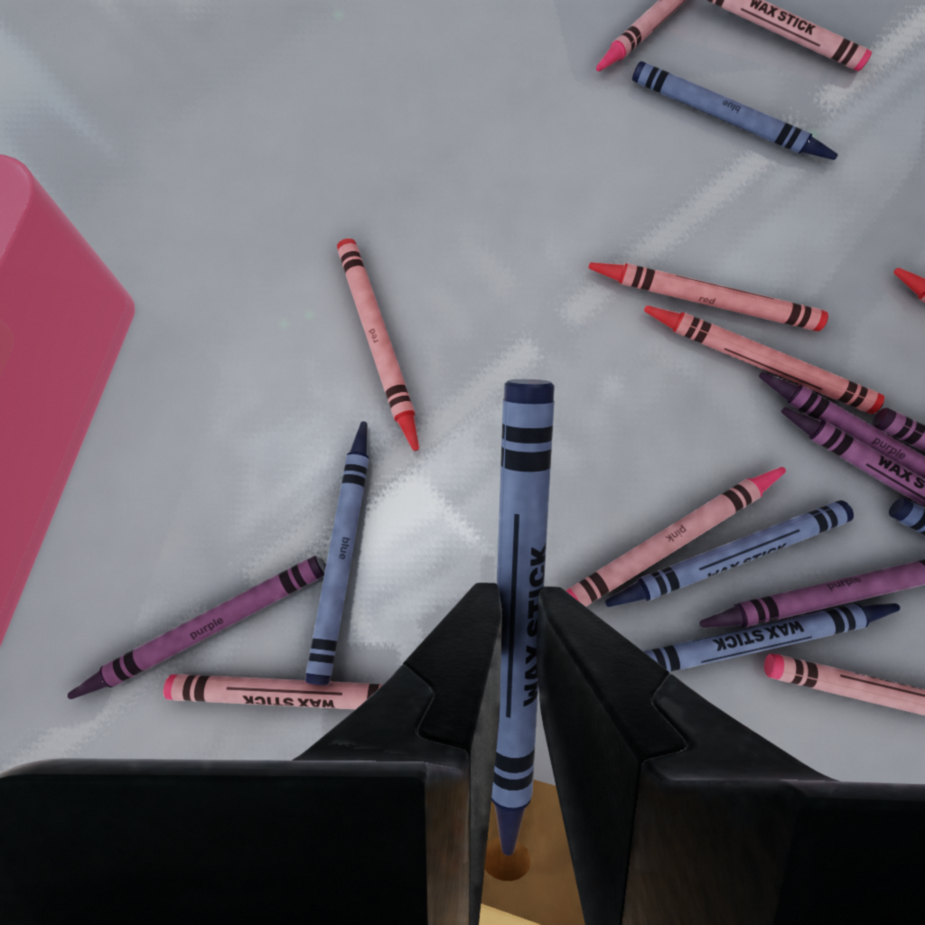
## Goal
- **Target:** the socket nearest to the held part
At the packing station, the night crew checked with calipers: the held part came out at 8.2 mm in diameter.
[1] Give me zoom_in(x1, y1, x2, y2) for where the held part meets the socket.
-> zoom_in(420, 655, 690, 925)
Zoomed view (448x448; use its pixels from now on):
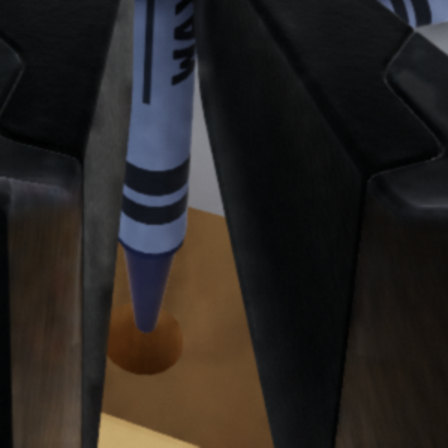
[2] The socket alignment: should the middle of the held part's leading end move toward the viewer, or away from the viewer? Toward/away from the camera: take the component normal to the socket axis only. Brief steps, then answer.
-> Leading end at (145, 326), socket at (142, 337)
Gap along the axis ≈ 4.3 mm
Pushed straight in, it lands at (144, 355)
Its miss has a component of 17.6 px toward the viewer
Scale that way ≈ 7.25 px/mm
Offset = 17.6 / 7.25 = 2.4 mm
=> away
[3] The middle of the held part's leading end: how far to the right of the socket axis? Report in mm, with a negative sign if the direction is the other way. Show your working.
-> Leading end at (145, 326), socket at (142, 337)
Gap along the axis ≈ 4.3 mm
Pushed straight in, it lands at (144, 355)
Its miss has a component of 3.0 px to the right
Scale that way ≈ 8.28 px/mm
Offset = 3.0 / 8.28 = 0.4 mm
=> +0.4
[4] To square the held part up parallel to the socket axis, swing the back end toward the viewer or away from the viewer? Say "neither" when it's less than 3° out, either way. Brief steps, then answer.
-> Leading end at (145, 326)
30 mm back along its center line: (155, 109)
If it were straight, that would be at (155, 110)
The difference has a component of 0.5 px away from the viewer
At about 5.86 px/mm, that's 0.5 / 5.86 = 0.1 mm
Its back end leans asin(0.1 / 30) = 0° that way
=> neither
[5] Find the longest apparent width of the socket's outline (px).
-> 84 px
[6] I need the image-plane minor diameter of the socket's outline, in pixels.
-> 72 px
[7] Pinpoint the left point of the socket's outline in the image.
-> (100, 332)
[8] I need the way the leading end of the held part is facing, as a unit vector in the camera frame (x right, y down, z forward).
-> [-0.02, 0.97, 0.25]
